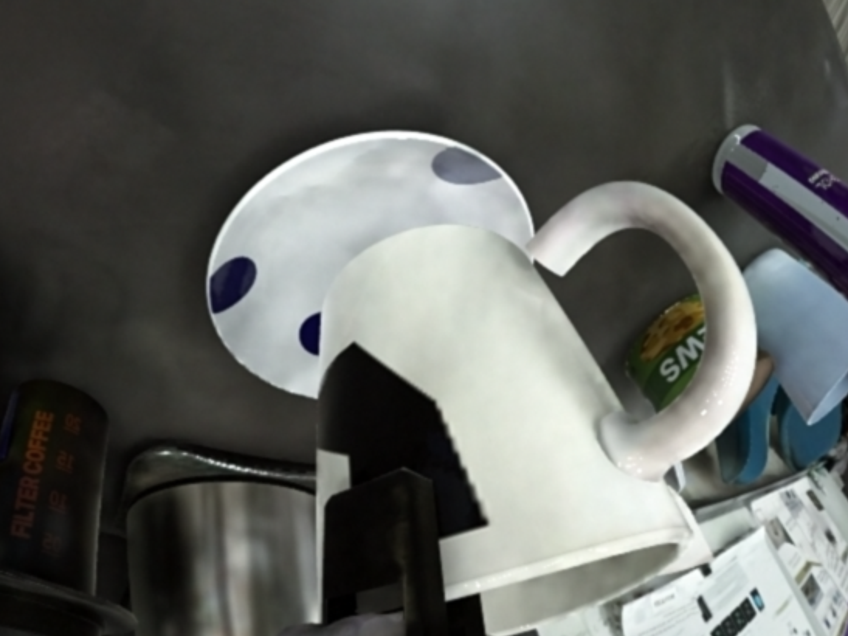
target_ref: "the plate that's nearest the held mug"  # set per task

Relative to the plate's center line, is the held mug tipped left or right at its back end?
left

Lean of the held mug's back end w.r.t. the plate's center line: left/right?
left

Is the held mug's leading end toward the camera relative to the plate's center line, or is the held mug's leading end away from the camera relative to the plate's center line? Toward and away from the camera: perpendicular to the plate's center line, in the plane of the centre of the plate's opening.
toward

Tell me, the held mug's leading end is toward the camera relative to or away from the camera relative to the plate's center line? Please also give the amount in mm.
9 mm toward

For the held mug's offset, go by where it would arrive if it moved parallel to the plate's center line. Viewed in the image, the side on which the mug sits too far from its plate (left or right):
Right

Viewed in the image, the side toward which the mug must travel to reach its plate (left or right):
Left
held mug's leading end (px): (431, 311)
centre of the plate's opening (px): (380, 294)
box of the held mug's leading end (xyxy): [323, 221, 533, 379]
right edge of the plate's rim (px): (530, 234)
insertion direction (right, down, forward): [-0.25, -0.56, 0.79]
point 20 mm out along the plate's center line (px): (392, 328)
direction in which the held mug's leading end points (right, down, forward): [-0.14, -0.59, 0.80]
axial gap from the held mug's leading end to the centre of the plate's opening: 28 mm
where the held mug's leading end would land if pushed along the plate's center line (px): (410, 264)
